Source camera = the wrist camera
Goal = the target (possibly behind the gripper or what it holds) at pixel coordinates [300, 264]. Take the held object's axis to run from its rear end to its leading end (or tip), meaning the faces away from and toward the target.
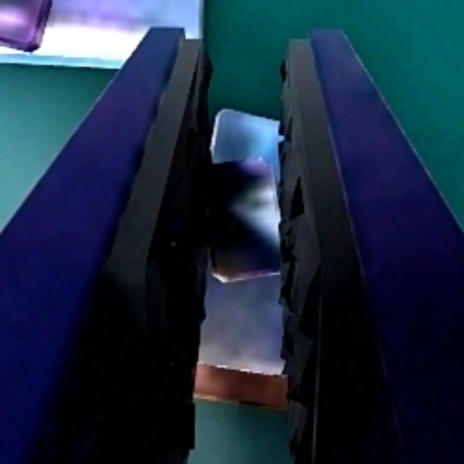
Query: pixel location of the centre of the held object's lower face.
(242, 221)
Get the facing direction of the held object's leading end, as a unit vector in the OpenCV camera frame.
[-0.02, 0.14, 0.99]
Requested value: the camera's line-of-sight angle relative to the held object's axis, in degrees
8
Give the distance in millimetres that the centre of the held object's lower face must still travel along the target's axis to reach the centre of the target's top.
Unclear when looking along the axis: probably 8 to 20 mm. A look from the side would settle it.
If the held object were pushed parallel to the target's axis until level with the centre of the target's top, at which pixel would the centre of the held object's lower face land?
(239, 232)
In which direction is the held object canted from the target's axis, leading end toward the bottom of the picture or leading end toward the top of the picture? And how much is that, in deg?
2° down
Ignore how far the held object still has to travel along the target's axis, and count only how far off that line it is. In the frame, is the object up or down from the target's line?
It's up from the line in the frame.
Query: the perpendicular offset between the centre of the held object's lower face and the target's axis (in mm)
9.2
